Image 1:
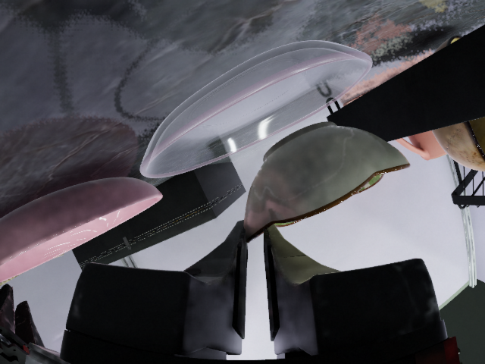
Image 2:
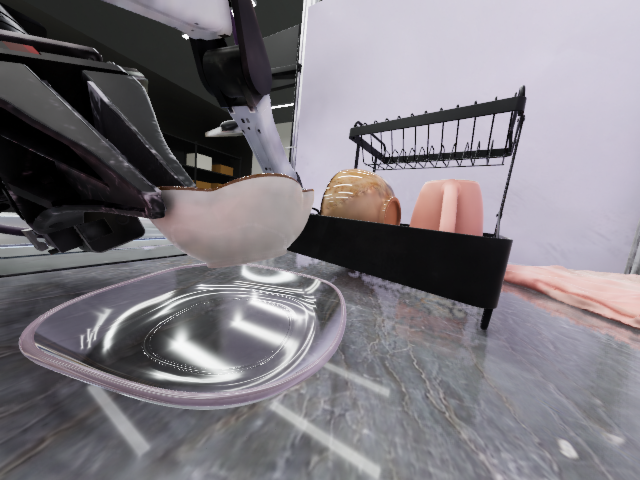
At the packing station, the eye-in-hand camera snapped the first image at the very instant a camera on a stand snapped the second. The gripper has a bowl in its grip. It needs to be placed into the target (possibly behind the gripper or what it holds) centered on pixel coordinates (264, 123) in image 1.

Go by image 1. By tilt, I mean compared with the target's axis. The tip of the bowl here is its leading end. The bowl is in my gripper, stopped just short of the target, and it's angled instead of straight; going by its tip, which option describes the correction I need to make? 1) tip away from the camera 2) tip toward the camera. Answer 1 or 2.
2
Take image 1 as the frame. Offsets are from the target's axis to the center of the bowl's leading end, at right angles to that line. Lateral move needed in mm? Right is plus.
-14.1 mm
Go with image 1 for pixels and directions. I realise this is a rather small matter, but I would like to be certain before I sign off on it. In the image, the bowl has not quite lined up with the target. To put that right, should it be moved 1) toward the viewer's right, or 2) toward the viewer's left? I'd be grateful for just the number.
2
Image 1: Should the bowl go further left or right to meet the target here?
left
